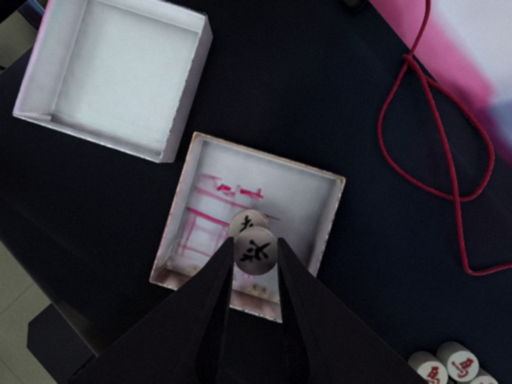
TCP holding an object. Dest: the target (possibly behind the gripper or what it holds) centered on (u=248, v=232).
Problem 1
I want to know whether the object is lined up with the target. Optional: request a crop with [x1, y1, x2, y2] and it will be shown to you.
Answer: [190, 190, 310, 310]
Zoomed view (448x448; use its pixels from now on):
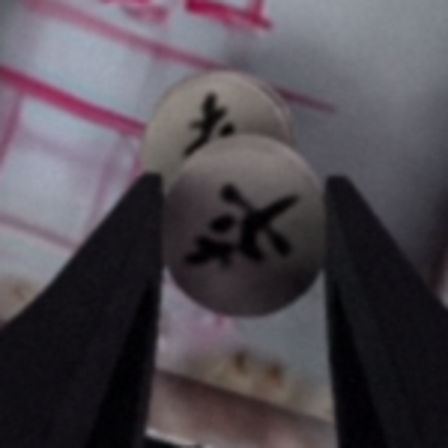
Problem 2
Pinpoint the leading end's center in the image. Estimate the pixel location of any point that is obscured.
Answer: (245, 212)
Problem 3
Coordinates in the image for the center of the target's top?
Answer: (215, 155)
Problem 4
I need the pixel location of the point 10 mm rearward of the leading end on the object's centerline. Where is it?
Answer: (244, 233)
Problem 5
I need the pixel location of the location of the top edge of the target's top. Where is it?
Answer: (215, 79)
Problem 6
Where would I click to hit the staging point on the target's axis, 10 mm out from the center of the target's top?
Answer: (212, 169)
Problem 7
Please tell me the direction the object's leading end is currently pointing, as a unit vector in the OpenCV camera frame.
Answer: [0.01, -0.02, 1.00]
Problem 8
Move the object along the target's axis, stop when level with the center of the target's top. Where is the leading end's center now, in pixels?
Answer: (245, 202)
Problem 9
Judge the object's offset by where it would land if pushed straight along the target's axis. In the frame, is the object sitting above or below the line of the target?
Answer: Below
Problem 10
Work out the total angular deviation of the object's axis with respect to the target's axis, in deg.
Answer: 1
